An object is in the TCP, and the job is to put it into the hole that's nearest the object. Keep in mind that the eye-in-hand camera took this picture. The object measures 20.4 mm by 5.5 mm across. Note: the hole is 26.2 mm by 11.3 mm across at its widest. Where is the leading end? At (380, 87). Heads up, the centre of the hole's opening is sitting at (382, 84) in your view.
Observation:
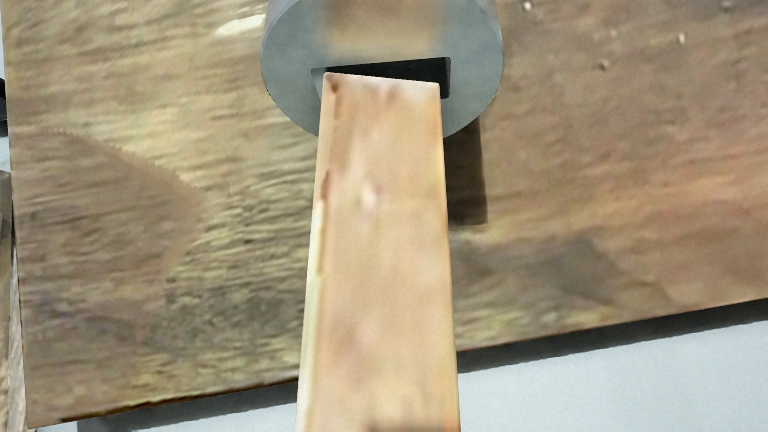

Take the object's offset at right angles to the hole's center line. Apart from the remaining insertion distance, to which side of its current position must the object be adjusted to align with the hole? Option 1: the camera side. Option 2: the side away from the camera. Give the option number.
2
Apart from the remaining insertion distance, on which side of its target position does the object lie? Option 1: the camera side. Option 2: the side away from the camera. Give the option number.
1
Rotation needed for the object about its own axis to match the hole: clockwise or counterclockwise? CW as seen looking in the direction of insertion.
counterclockwise
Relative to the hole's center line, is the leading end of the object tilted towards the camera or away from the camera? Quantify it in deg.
0.7° towards
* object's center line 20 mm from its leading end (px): (379, 184)
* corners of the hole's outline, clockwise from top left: (309, 68), (451, 56), (449, 98), (323, 108)
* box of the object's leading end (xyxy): [323, 70, 440, 102]
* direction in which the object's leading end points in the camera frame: [0.00, -0.91, 0.42]
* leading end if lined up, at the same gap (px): (382, 105)
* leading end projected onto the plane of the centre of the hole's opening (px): (380, 65)
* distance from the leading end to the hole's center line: 4.9 mm
